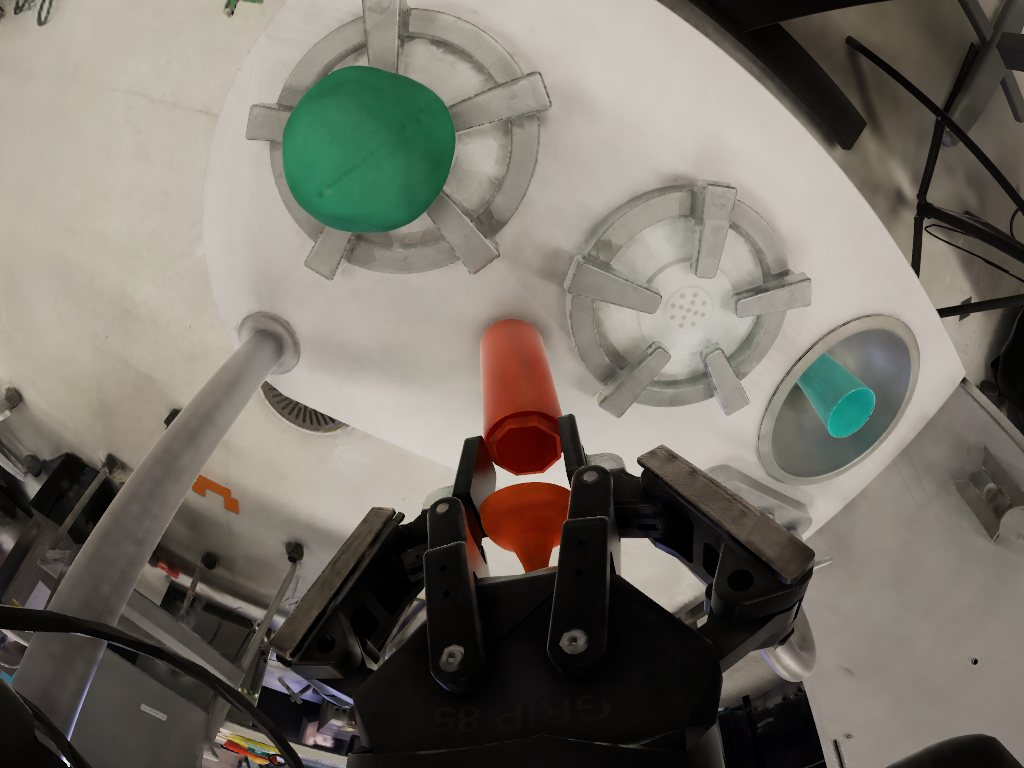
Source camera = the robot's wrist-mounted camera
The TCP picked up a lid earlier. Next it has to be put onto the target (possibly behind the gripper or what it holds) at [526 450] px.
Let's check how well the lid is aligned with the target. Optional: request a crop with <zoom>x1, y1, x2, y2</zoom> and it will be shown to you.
<zoom>410, 410, 620, 620</zoom>
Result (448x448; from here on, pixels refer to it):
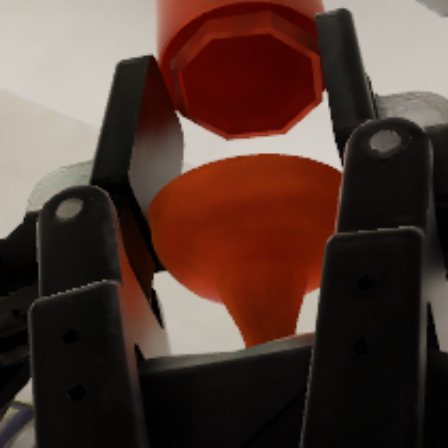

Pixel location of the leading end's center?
(254, 215)

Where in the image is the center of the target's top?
(248, 86)

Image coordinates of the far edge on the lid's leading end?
(256, 269)

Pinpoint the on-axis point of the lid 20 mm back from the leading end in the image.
(262, 323)

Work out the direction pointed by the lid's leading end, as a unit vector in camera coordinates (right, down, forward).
[-0.04, -0.64, 0.77]

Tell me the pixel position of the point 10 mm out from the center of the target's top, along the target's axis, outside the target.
(249, 124)

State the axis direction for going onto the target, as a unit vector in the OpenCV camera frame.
[0.00, -0.56, 0.83]

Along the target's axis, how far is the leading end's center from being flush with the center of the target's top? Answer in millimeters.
31 mm

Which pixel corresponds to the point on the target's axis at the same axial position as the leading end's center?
(253, 212)

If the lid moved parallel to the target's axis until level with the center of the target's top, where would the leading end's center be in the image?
(249, 89)

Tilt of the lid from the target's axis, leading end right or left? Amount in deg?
left, 1°

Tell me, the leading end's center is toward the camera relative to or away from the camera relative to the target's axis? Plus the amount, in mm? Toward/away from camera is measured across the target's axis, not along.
away, 1 mm

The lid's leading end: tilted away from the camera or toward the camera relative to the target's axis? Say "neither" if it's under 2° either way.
toward
